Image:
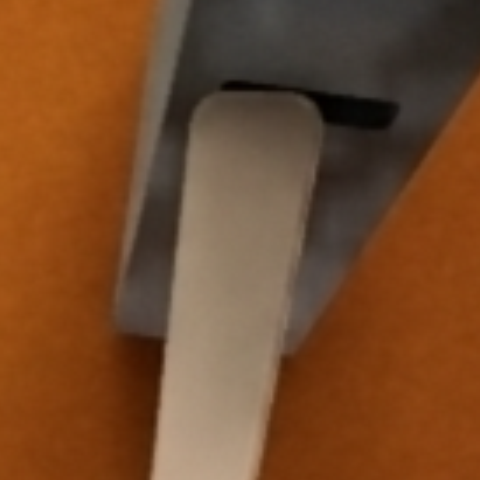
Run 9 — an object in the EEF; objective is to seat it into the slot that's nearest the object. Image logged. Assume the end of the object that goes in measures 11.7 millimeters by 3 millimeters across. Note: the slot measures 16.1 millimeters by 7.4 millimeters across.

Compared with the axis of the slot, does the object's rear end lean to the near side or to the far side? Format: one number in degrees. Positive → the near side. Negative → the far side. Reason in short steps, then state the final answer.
Leading end at (261, 95)
30 mm back along its center line: (211, 424)
If it were straight, that would be at (215, 426)
The difference has a component of 1.8 px to the near side
At about 2.3 px/mm, that's 1.8 / 2.3 = 0.8 mm
Its rear end leans asin(0.8 / 30) = 2° that way, so its leading end points to the far side
Answer: 2

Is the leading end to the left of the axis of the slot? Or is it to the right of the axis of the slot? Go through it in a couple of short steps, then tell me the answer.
Leading end at (261, 95), slot at (306, 105)
Gap along the axis ≈ 0.3 mm
Pushed straight in, it lands at (261, 92)
Its miss has a component of 46.6 px left
Scale that way ≈ 11.23 px/mm
Offset = 46.6 / 11.23 = 4.1 mm
Answer: Left

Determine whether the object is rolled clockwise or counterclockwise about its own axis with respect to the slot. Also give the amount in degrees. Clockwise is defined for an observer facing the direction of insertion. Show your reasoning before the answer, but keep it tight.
Across its leading end, its midline runs from (202, 93) to (321, 96)
Matched to the slot, that would run from (201, 86) to (321, 104)
So it's rolled about 17° counterclockwise
Answer: Counterclockwise, 17°
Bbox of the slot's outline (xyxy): [213, 78, 404, 131]
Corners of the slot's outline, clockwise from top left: (222, 78), (404, 103), (387, 131), (213, 108)
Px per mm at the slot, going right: 11.2
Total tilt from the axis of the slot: 2°
